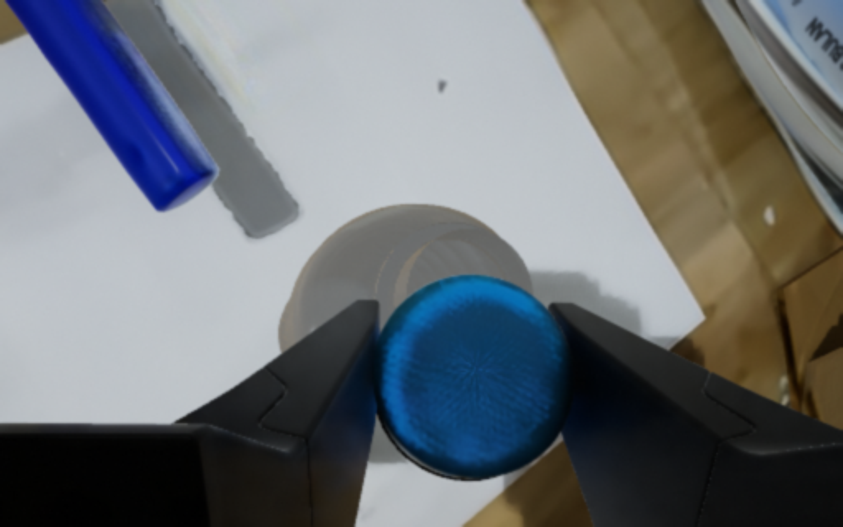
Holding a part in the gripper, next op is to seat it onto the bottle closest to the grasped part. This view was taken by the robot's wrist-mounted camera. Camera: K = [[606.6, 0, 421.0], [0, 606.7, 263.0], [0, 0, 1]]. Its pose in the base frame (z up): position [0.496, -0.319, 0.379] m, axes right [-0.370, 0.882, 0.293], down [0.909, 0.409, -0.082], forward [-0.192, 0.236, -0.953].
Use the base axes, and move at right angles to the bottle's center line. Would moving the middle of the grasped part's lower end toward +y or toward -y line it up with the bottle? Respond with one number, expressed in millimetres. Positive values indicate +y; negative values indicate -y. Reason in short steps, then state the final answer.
Move toward the bottom of the picture ≈ -16.4 mm, along [0.96, 0.29, 0.00]
Move further from the camera ≈ 3.3 mm, along [-0.29, 0.96, 0.00]
y: -16.4 × 0.29 + 3.3 × 0.96 = -1.6 mm
Answer: -1.6
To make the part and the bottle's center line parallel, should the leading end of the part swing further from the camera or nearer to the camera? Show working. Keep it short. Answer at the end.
Leading end at (463, 384)
10 mm back along its center line: (471, 375)
If it were straight, that would be at (486, 391)
The difference has a component of 14.8 px nearer to the camera
At about 5.82 px/mm, that's 14.8 / 5.82 = 2.5 mm
Its rear end leans asin(2.5 / 10) = 14° that way, so its leading end points further from the camera
Answer: Nearer
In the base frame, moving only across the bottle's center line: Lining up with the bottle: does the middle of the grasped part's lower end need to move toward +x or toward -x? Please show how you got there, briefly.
Move toward the bottom of the picture ≈ -16.4 mm, along [0.96, 0.29, 0.00]
Move further from the camera ≈ 3.3 mm, along [-0.29, 0.96, 0.00]
x: -16.4 × 0.96 + 3.3 × -0.29 = -16.7 mm
Answer: -x
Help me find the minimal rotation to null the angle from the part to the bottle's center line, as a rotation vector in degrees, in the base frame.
[-18, 8, 0]
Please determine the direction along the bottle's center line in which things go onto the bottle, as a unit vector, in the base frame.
[0.00, 0.00, -1.00]
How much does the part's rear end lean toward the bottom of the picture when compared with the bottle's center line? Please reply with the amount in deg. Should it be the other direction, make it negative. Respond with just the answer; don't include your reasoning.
-13
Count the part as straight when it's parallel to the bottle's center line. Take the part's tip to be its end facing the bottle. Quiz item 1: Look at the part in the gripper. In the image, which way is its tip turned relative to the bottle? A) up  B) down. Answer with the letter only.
B
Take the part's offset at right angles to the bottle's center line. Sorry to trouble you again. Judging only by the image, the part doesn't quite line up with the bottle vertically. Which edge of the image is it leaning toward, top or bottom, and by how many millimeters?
Bottom, 16.4 mm
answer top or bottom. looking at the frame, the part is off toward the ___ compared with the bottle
bottom
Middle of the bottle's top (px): (472, 295)
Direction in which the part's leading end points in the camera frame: [-0.05, 0.33, 0.94]
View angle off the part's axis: 11 degrees
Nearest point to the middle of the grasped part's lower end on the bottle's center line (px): (489, 293)
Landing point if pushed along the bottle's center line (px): (448, 380)
